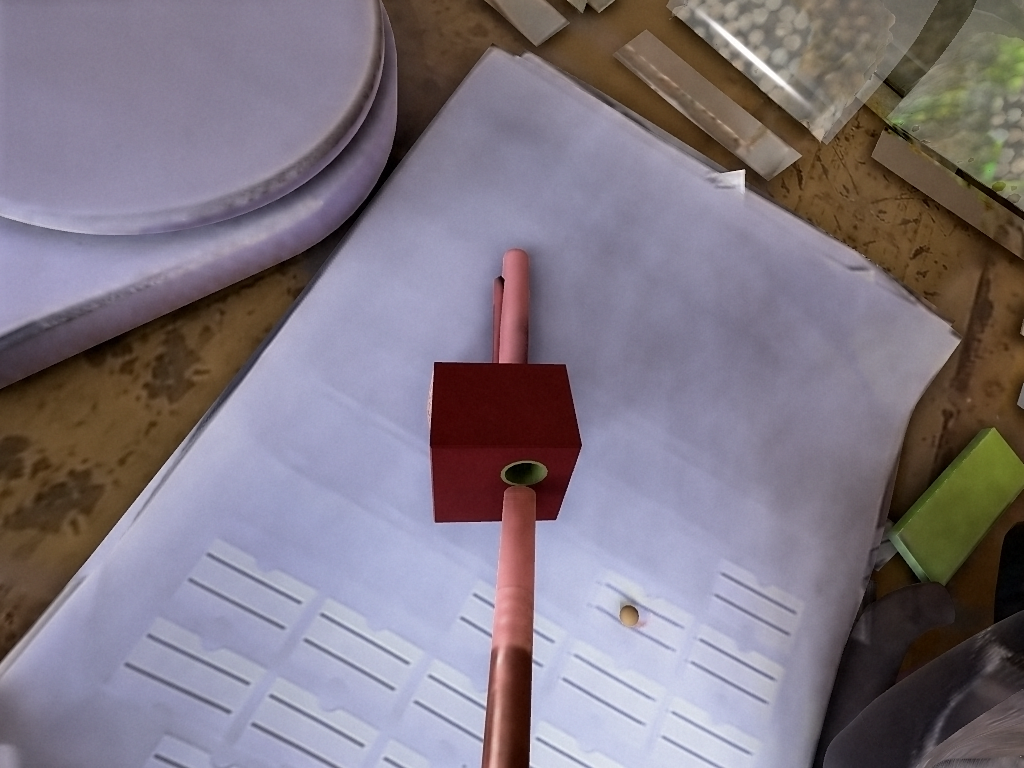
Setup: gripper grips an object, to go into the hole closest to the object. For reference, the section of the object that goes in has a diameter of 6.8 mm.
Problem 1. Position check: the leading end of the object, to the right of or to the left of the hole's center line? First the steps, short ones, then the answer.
Leading end at [520, 490], hole at [524, 473]
Gap along the axis ≈ 1.3 mm
Pushed straight in, it lands at [519, 484]
Its miss has a component of 5.4 px to the left
Scale that way ≈ 4.73 px/mm
Offset = 5.4 / 4.73 = 1.1 mm
=> Left
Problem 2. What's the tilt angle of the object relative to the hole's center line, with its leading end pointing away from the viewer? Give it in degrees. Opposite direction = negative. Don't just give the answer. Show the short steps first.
If it were straight, the object would be seen about 61° from end-on
It's seen about 57° from end-on
Its tail end leans 61 - 57 = 4° toward the viewer, so its leading end points away from the viewer
=> 4
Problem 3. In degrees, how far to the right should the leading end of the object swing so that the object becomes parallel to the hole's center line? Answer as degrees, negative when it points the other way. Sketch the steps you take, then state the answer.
Leading end at [520, 490]
30 mm back along its center line: [511, 643]
If it were straight, that would be at [534, 646]
The difference has a component of 22.0 px to the left
At about 5.89 px/mm, that's 22.0 / 5.89 = 3.7 mm
Its tail end leans asin(3.7 / 30) = 7° that way, so its leading end points to the right
=> -7
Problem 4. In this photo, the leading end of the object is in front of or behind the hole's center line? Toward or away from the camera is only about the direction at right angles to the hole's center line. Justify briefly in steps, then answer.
Leading end at [520, 490], hole at [524, 473]
Gap along the axis ≈ 1.3 mm
Pushed straight in, it lands at [519, 484]
Its miss has a component of 10.6 px away from the viewer
Scale that way ≈ 2.46 px/mm
Offset = 10.6 / 2.46 = 4.3 mm
=> Behind
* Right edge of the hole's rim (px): [543, 471]
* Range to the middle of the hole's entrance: 10.2 cm
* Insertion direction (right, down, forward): [-0.07, -0.74, 0.67]
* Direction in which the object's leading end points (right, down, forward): [0.06, -0.71, 0.71]
